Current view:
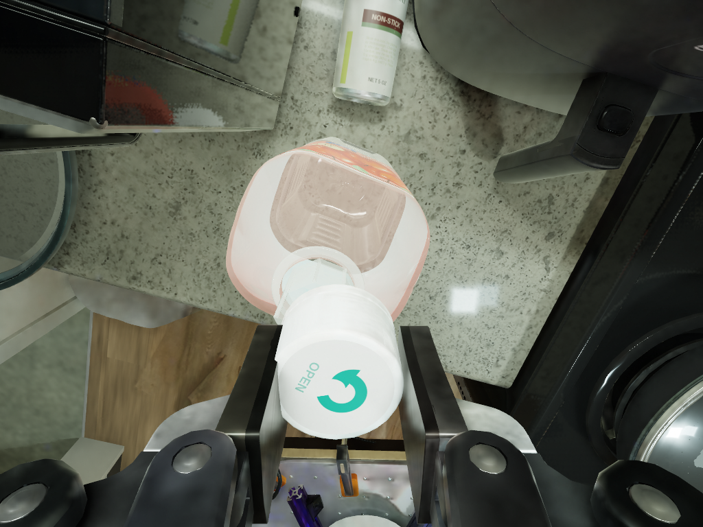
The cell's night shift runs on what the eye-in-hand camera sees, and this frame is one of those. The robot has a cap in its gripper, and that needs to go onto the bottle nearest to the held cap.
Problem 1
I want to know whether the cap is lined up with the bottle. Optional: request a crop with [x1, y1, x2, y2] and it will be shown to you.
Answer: [230, 230, 450, 450]
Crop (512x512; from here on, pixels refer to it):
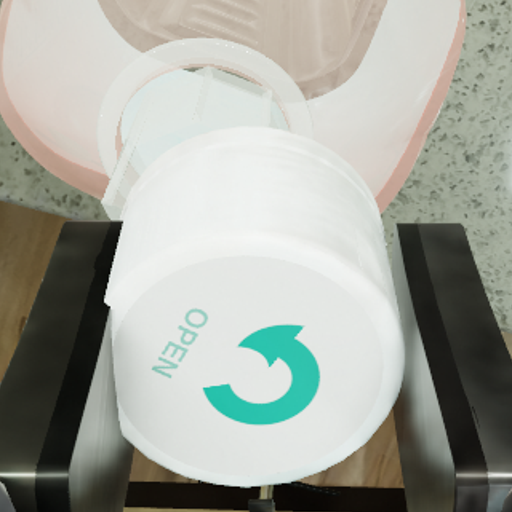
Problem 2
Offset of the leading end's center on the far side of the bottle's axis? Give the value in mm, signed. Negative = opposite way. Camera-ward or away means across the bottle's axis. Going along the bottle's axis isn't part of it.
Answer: -1
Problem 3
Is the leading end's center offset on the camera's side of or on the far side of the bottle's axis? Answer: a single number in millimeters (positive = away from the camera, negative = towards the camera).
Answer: -1
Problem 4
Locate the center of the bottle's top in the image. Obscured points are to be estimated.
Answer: (200, 203)
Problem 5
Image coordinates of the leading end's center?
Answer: (251, 242)
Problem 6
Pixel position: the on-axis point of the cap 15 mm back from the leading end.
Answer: (247, 319)
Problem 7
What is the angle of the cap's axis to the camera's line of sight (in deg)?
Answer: 31
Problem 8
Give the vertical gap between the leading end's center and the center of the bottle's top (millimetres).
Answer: 10
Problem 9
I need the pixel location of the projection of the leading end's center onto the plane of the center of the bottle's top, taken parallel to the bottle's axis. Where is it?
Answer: (254, 202)
